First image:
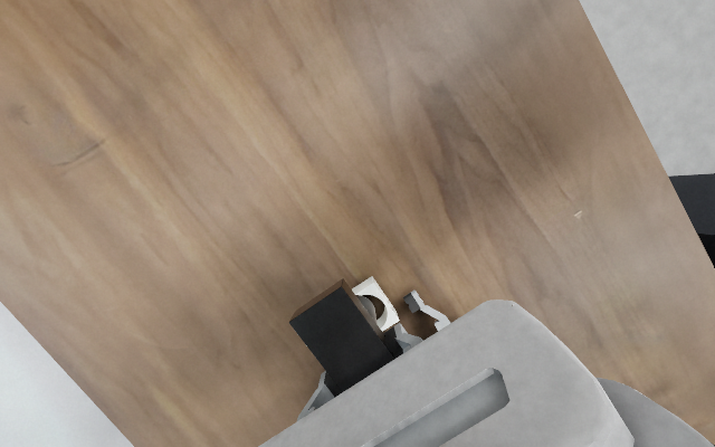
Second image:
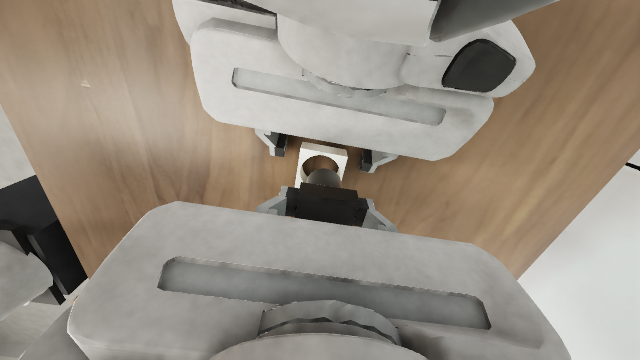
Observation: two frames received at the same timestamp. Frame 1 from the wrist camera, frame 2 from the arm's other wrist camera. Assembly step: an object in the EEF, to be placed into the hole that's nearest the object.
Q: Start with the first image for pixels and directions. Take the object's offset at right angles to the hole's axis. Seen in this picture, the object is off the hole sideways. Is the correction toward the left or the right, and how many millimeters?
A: Toward the right, 9.6 mm
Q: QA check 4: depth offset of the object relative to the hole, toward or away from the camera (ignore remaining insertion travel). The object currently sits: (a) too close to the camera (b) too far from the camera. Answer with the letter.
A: a
